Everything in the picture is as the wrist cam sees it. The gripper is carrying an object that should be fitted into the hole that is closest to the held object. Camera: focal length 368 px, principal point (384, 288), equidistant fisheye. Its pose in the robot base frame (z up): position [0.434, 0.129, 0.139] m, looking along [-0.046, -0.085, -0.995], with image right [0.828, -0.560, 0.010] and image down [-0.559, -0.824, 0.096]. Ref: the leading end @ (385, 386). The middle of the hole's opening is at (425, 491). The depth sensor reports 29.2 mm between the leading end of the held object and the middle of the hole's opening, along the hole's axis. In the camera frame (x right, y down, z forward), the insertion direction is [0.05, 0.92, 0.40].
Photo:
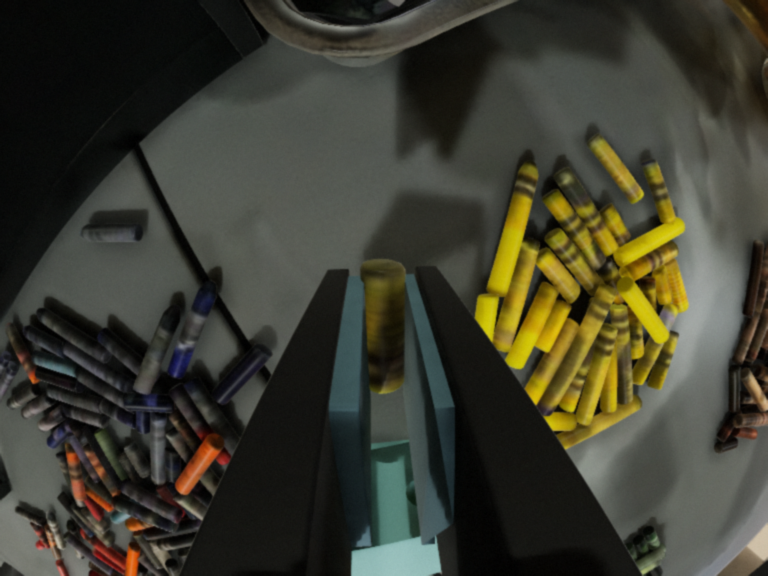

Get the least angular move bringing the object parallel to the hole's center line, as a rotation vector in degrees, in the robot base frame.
[0, -1, 2]
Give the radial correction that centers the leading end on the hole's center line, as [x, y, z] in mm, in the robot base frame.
[5.9, -6.4, 7.5]
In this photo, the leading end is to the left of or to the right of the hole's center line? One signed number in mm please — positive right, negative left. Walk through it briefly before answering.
Leading end at (385, 386), hole at (425, 491)
Gap along the axis ≈ 29.2 mm
Pushed straight in, it lands at (390, 470)
Its miss has a component of 34.8 px left
Scale that way ≈ 3.94 px/mm
Offset = 34.8 / 3.94 = 8.8 mm
Answer: -8.8
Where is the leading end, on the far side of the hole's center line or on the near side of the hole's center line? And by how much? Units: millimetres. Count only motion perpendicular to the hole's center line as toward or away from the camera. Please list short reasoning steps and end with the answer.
Leading end at (385, 386), hole at (425, 491)
Gap along the axis ≈ 29.2 mm
Pushed straight in, it lands at (390, 470)
Its miss has a component of 22.1 px to the far side
Scale that way ≈ 3.03 px/mm
Offset = 22.1 / 3.03 = 7.3 mm
Answer: far side, 7.3 mm
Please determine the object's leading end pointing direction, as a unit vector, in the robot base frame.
[-0.52, -0.80, -0.29]
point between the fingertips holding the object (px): (384, 339)
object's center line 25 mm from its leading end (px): (383, 275)
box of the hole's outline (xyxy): [405, 477, 444, 507]
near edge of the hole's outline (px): (426, 507)
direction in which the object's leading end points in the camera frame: [0.01, 0.92, 0.38]
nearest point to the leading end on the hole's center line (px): (429, 408)
